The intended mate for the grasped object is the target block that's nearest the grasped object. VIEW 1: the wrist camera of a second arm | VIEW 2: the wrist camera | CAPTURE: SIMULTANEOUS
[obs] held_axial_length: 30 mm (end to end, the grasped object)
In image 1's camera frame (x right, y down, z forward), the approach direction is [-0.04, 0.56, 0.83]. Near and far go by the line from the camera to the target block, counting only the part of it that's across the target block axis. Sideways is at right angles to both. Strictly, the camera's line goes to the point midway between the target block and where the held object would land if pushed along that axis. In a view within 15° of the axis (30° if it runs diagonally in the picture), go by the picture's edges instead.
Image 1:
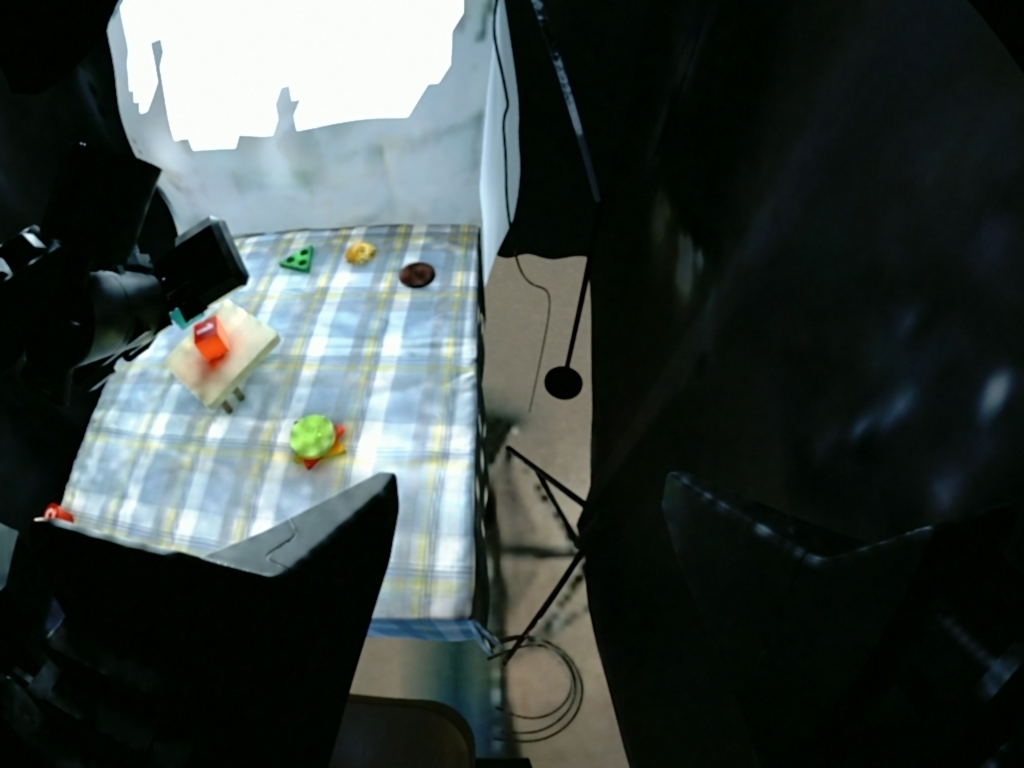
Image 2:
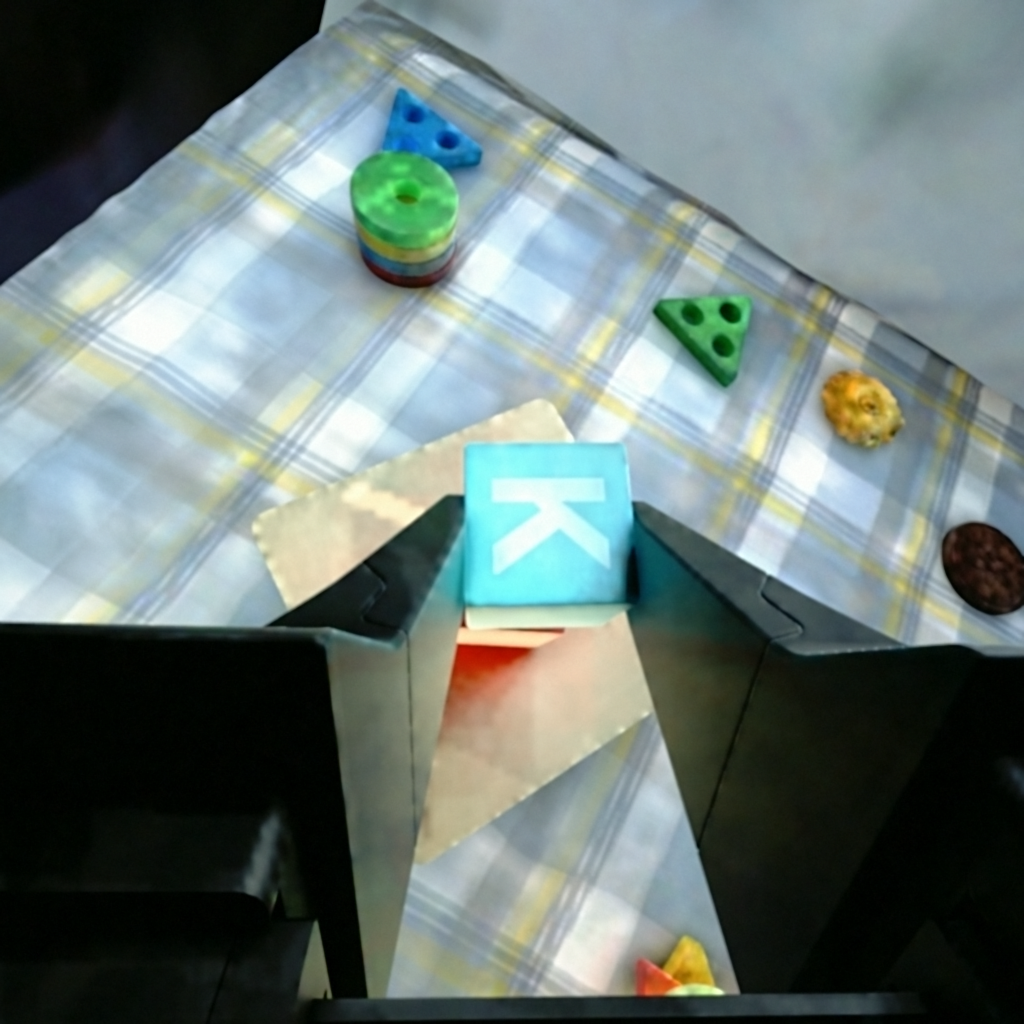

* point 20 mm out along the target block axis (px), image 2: [530, 554]
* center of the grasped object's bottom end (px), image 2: [533, 560]

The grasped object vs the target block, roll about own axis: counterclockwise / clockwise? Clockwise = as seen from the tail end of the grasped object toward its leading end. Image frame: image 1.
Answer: counterclockwise

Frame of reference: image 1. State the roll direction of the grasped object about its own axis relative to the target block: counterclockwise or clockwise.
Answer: counterclockwise
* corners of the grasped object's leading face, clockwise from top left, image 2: [466, 497], [594, 496], [603, 626], [466, 629]
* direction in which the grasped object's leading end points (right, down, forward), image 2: [-0.06, 0.31, 0.95]

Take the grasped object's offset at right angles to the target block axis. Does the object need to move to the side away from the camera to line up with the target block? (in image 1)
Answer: Yes

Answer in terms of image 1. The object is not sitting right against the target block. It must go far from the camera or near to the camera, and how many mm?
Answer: Far from the camera, by 3 mm.
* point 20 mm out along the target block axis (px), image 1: [196, 316]
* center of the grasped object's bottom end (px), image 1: [192, 314]

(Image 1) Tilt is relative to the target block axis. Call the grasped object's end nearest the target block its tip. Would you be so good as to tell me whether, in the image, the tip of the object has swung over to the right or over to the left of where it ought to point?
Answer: It has swung 9° over to the right.
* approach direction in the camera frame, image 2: [-0.21, 0.32, 0.92]
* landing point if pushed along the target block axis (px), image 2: [507, 586]
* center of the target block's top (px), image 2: [512, 574]
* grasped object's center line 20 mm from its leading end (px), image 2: [543, 535]
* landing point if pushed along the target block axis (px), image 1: [204, 331]
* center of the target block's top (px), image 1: [204, 329]
